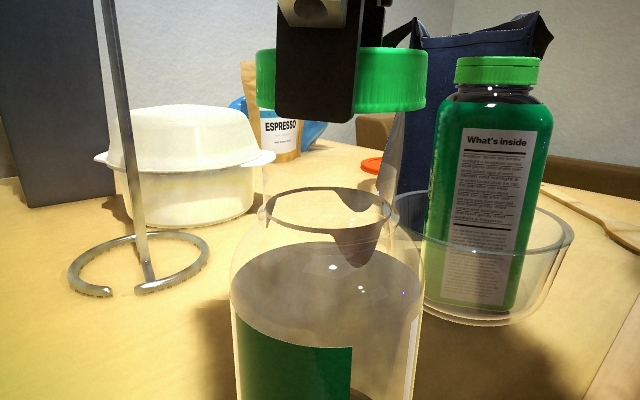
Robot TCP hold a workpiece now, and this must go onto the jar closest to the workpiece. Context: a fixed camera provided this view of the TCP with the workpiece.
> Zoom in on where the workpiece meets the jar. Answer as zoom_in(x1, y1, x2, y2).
zoom_in(200, 0, 460, 260)
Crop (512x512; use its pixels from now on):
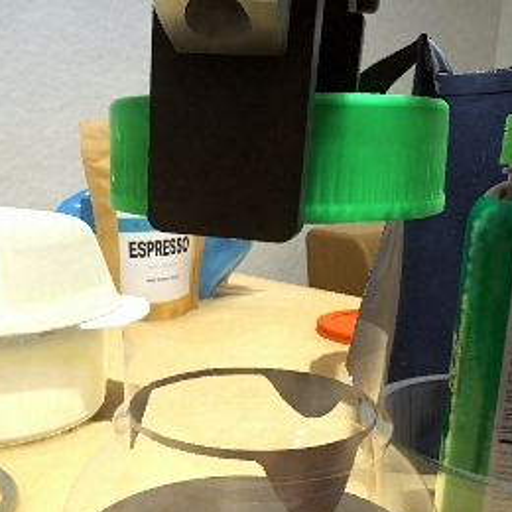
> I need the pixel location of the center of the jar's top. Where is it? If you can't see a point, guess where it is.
(252, 412)
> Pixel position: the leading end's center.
(274, 205)
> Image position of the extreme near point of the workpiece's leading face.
(276, 224)
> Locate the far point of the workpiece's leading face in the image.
(273, 193)
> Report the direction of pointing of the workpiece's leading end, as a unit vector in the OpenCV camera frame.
[-0.01, 0.94, 0.34]
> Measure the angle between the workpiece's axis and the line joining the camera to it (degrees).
85°
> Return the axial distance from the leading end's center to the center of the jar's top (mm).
40.4 mm
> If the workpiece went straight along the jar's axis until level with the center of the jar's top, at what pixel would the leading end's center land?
(268, 412)
